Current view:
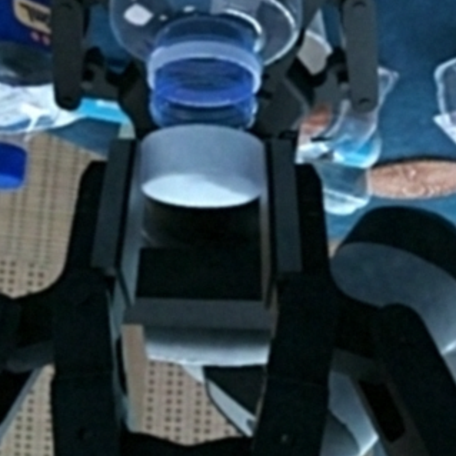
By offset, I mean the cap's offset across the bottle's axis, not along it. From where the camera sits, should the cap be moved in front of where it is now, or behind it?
behind
